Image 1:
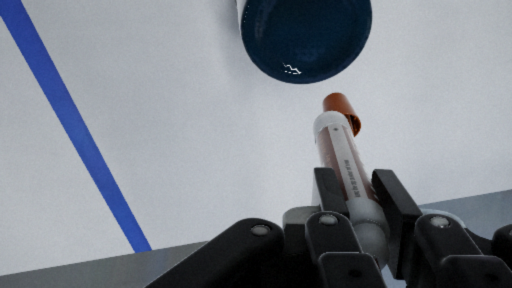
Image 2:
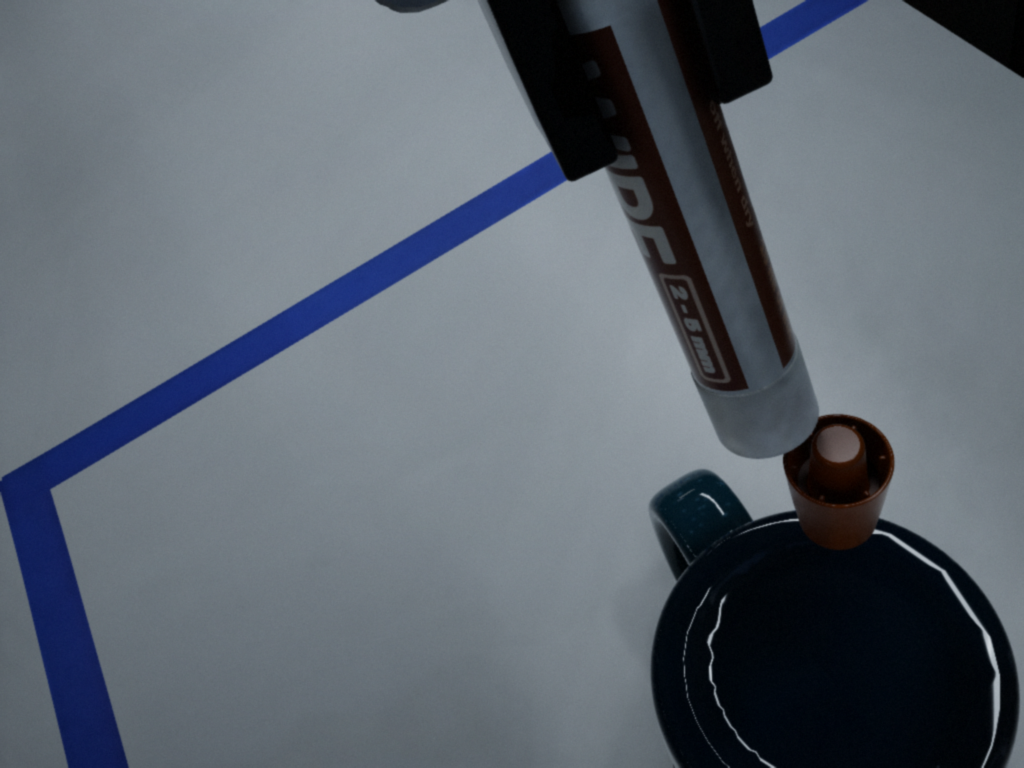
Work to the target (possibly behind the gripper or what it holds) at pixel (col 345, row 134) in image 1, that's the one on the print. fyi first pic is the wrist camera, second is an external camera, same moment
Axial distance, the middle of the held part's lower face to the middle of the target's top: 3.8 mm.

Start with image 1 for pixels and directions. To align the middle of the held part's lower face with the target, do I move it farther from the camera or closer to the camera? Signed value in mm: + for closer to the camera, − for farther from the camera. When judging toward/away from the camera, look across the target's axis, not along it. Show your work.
Image 1: leading end at (330, 127), target at (345, 134)
Image 2: leading end at (767, 419), target at (838, 444)
Let g be the gap along the axis, d the offset away from image 1's camera, and s the offset to the right in image 1
s ≈ -6.0 mm
In image 1 it looks -5.6 mm out along the axis: 0.64 g + 0.76 d + 0.01 s = -5.6
In image 2 it looks 4.0 mm out along the axis: 0.48 g - 0.58 d + 0.65 s = 4.0
Solving: g = 3.8 mm, d = -10.5 mm
Answer: -10.5
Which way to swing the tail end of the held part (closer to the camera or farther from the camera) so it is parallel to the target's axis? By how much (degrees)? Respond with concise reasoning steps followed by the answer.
Leading end at (330, 127)
50 mm back along its center line: (345, 175)
If it were straight, that would be at (352, 200)
The difference has a component of 22.9 px closer to the camera
At about 1.73 px/mm, that's 22.9 / 1.73 = 13.2 mm
Its tail end leans asin(13.2 / 50) = 15° that way, so its leading end points farther from the camera
Answer: farther, 15°
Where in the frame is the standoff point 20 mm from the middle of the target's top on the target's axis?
(354, 160)
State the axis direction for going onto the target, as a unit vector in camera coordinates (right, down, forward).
[-0.05, -0.63, 0.78]
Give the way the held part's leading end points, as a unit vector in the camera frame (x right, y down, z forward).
[0.03, -0.41, 0.91]
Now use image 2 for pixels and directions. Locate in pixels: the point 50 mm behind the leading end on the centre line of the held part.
(682, 192)
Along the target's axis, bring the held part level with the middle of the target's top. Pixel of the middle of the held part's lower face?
(768, 430)
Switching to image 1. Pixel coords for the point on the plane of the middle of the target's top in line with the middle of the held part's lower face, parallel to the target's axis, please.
(329, 123)
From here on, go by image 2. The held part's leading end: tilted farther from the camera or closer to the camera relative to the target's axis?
closer
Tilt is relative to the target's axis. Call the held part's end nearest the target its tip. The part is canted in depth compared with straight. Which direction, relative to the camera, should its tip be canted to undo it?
Away from the camera
